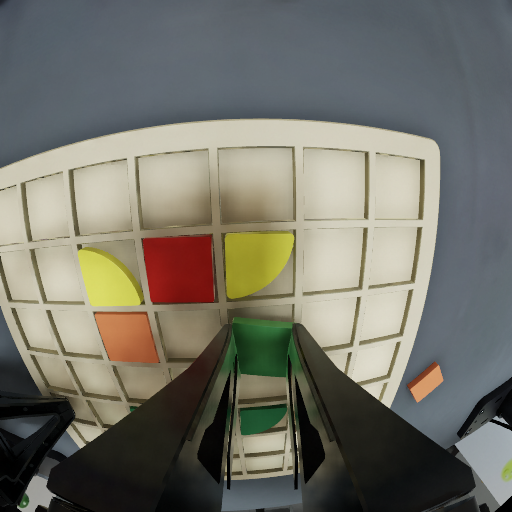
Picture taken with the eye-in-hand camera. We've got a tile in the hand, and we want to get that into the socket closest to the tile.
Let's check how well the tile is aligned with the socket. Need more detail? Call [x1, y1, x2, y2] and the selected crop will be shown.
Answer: [190, 270, 310, 390]
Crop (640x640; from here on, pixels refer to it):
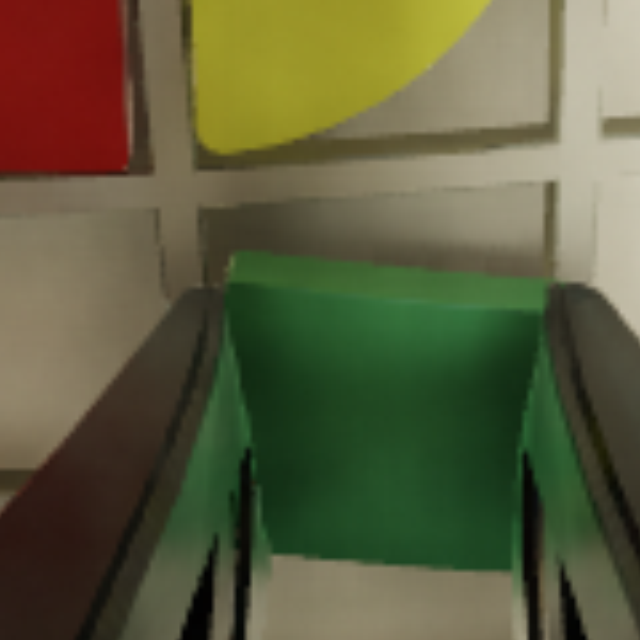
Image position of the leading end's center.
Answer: [385, 404]
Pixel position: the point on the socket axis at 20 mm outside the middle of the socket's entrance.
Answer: [419, 511]
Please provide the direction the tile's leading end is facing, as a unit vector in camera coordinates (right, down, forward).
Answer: [0.02, -0.26, 0.96]
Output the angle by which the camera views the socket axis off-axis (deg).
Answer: 35
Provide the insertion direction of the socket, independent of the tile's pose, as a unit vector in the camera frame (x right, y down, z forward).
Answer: [-0.09, -0.28, 0.96]
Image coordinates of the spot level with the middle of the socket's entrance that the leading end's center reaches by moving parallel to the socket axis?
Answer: [380, 379]
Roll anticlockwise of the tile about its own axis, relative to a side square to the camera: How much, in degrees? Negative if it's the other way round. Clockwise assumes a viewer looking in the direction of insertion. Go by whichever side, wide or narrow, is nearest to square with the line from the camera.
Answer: -7
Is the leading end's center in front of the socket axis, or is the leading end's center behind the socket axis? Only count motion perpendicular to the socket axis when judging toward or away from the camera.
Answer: Behind
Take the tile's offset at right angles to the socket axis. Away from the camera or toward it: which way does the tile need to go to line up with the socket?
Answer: toward
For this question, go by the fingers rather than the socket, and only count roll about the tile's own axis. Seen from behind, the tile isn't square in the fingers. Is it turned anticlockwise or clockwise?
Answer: clockwise
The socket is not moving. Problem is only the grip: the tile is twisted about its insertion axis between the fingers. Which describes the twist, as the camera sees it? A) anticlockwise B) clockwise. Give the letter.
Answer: B
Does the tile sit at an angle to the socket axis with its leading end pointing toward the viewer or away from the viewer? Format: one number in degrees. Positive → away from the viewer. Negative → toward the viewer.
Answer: 2
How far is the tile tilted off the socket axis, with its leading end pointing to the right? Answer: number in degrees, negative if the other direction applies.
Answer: 6
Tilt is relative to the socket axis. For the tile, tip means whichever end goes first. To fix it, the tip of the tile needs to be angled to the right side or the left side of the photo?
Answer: It needs to be angled to the left side.
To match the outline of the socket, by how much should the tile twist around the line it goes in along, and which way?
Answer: Anticlockwise, 8°.
